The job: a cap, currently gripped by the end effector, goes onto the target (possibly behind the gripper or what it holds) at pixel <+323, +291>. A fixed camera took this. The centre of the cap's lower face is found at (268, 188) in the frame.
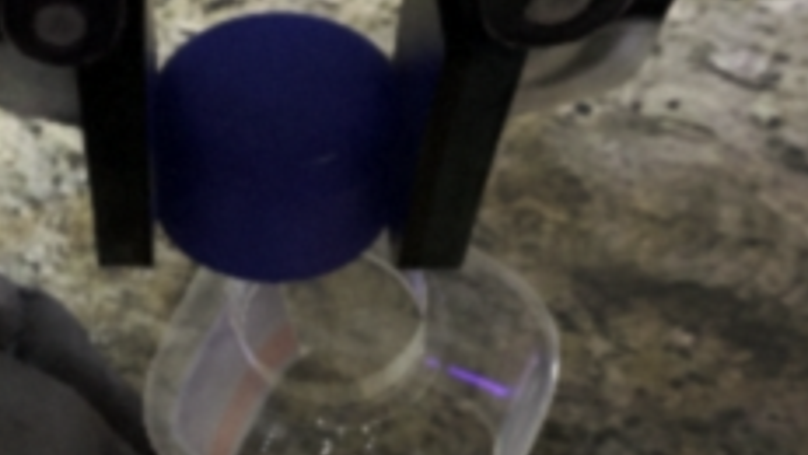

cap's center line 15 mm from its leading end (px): (272, 111)
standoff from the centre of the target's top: 8.6 mm
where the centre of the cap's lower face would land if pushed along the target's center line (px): (274, 212)
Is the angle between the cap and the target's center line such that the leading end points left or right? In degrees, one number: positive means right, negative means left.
-9.3
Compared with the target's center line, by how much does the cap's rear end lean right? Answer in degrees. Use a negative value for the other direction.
9.3
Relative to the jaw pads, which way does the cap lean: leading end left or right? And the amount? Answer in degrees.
1.0° right
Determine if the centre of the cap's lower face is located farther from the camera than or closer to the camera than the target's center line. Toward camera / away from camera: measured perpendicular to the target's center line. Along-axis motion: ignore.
farther
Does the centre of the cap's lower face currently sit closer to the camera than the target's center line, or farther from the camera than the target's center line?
farther
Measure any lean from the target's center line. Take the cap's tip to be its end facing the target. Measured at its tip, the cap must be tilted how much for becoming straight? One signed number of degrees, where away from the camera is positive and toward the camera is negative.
+14.1°
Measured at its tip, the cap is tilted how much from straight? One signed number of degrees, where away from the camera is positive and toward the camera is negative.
-14.1°
